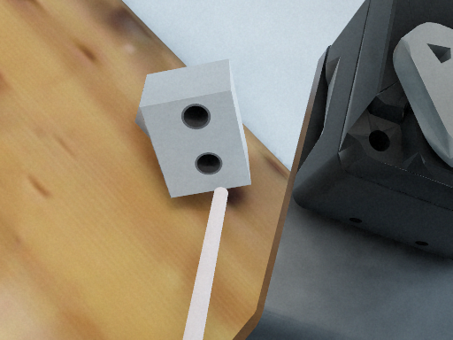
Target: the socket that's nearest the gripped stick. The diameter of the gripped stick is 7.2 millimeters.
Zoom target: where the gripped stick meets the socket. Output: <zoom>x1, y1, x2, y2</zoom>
<zoom>150, 120, 270, 240</zoom>
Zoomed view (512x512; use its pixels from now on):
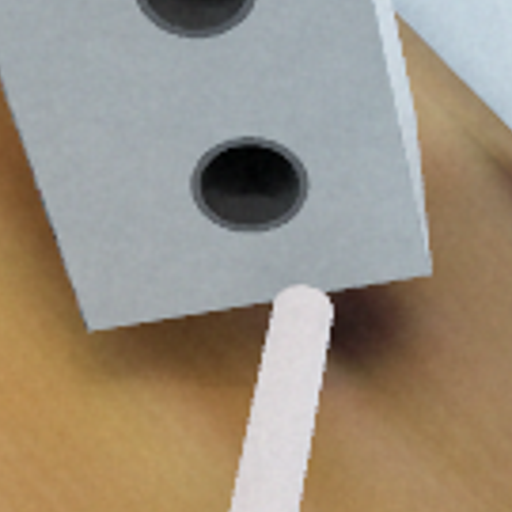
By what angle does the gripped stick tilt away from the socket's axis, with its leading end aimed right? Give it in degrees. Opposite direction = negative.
8
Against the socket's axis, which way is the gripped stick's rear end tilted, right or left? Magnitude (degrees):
left, 8°
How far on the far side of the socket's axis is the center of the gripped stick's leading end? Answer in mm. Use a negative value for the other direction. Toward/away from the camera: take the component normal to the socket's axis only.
-1.7
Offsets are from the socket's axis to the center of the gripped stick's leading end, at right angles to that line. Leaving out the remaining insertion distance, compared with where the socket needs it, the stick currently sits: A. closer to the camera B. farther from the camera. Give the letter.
A
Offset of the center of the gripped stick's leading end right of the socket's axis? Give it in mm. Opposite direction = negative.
6.8
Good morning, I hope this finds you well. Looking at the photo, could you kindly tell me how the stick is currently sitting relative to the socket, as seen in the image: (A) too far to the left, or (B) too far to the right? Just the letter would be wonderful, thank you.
B
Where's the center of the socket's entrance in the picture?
(249, 185)
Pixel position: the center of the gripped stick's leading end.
(303, 306)
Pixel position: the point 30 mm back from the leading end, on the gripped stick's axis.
(271, 474)
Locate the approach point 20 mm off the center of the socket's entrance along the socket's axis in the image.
(248, 279)
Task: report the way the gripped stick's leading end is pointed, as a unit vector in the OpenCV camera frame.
[0.11, -0.58, 0.81]
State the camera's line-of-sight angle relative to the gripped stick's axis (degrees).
39°
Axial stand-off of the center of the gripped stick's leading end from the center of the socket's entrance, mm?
27.5 mm
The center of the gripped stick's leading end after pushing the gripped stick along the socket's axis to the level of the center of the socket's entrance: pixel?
(300, 175)
